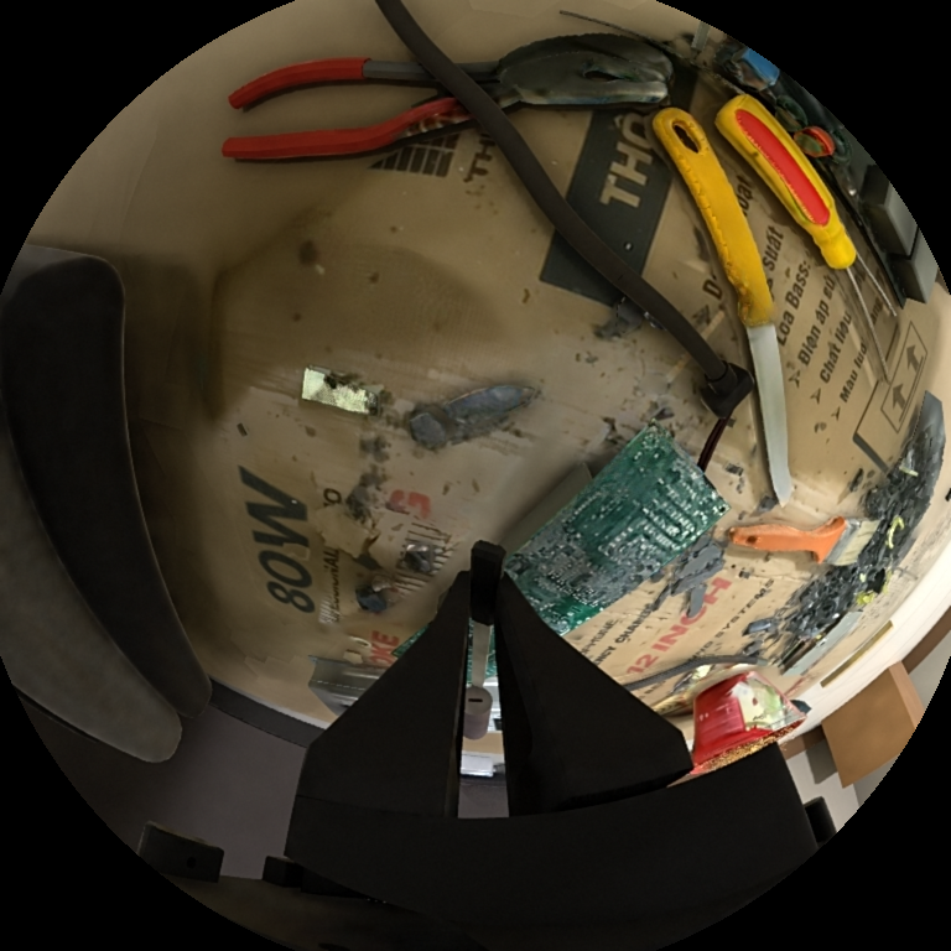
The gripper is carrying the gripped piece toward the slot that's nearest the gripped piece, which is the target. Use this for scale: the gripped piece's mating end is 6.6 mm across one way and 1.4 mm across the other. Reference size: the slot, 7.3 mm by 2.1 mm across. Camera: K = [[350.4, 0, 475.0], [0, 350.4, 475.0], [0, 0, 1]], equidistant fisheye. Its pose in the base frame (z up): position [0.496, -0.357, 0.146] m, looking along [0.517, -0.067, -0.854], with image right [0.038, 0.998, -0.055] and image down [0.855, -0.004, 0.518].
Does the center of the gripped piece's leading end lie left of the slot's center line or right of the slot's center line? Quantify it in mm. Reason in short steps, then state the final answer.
Leading end at (477, 686), slot at (475, 700)
Gap along the axis ≈ 3.0 mm
Pushed straight in, it lands at (477, 688)
Its miss has a component of 0.7 px right
Scale that way ≈ 1.93 px/mm
Offset = 0.7 / 1.93 = 0.4 mm
Answer: Right, 0.4 mm
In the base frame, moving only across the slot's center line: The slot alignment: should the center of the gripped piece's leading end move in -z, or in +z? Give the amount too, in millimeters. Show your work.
Move right ≈ -0.4 mm, along [0.06, 1.00, 0.01]
Move away from the camera ≈ -7.3 mm, along [0.00, 0.01, -1.00]
z: -0.4 × 0.01 + -7.3 × -1.0 = 7.3 mm
Answer: +z, 7.3 mm
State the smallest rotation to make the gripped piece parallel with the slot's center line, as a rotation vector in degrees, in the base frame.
[0, -5, 0]
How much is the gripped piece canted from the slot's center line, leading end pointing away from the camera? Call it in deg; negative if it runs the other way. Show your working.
If it were straight, the gripped piece would be seen about 24° from end-on
It's seen about 19° from end-on
Its tail end leans 24 - 19 = 5° toward the camera, so its leading end points away from the camera
Answer: +5
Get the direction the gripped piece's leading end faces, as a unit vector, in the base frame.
[0.99, -0.07, -0.09]
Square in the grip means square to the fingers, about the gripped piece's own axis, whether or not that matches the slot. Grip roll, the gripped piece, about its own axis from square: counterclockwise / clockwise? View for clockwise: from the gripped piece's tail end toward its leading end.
Clockwise
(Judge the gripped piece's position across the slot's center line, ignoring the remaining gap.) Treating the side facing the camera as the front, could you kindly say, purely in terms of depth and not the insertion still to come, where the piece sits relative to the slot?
Behind it
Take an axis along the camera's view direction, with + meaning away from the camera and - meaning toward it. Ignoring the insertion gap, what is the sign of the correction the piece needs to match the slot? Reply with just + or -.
-
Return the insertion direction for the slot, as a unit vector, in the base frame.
[1.00, -0.06, 0.00]
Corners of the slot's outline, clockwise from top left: (468, 698), (482, 699), (482, 702), (468, 701)
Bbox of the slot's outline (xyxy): [468, 698, 482, 702]
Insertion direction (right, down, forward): [-0.02, 0.85, 0.52]
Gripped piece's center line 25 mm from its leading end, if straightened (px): (478, 665)
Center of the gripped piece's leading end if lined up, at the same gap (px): (475, 698)
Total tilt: 5°
